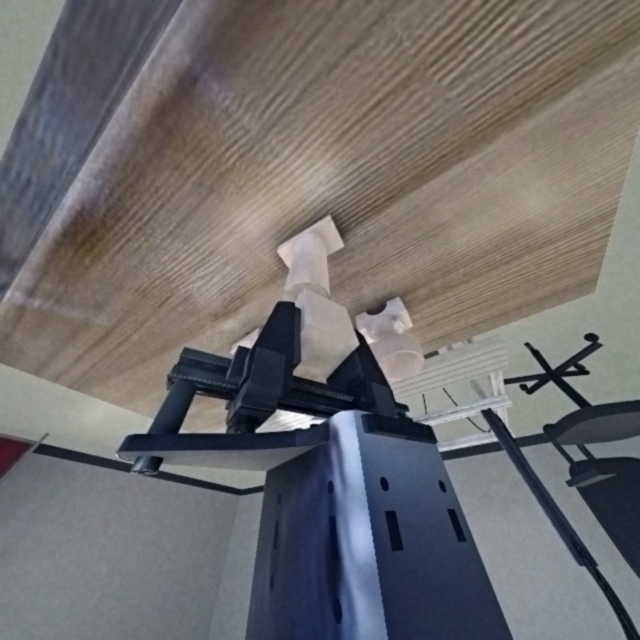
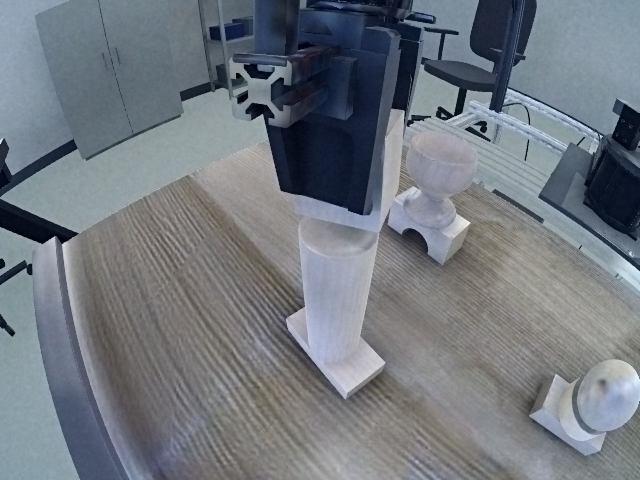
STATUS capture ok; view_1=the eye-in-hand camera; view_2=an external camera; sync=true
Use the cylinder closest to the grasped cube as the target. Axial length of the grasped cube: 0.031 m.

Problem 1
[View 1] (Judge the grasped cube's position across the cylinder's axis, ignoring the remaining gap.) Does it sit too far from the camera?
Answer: Yes.

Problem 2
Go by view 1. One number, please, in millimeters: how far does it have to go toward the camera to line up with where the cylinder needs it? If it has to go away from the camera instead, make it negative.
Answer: +4.2 mm
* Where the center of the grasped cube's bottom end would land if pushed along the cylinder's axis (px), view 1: [313, 308]
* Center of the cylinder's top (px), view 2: [338, 226]
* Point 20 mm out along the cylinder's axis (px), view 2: [340, 181]
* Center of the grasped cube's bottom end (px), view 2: [350, 200]
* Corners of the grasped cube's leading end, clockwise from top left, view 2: [327, 175], [399, 188], [378, 233], [294, 214]

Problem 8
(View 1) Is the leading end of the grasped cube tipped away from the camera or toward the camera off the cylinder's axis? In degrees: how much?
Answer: Away, 2°

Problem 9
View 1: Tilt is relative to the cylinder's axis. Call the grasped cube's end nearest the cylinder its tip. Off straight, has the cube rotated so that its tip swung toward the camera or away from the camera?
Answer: Away from the camera
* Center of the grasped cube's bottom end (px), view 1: [313, 316]
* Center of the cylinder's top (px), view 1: [306, 302]

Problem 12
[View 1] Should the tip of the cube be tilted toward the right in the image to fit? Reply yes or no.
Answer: yes

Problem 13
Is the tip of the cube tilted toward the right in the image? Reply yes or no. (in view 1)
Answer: no
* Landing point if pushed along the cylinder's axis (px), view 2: [349, 218]

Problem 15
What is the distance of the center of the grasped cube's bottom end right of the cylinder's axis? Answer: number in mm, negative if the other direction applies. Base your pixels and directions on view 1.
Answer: 4.4
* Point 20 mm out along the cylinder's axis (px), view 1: [305, 323]

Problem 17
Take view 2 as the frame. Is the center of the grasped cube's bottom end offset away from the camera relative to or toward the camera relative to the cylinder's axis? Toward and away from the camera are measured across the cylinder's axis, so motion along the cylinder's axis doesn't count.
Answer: Away

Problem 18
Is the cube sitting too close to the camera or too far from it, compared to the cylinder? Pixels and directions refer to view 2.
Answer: Too far
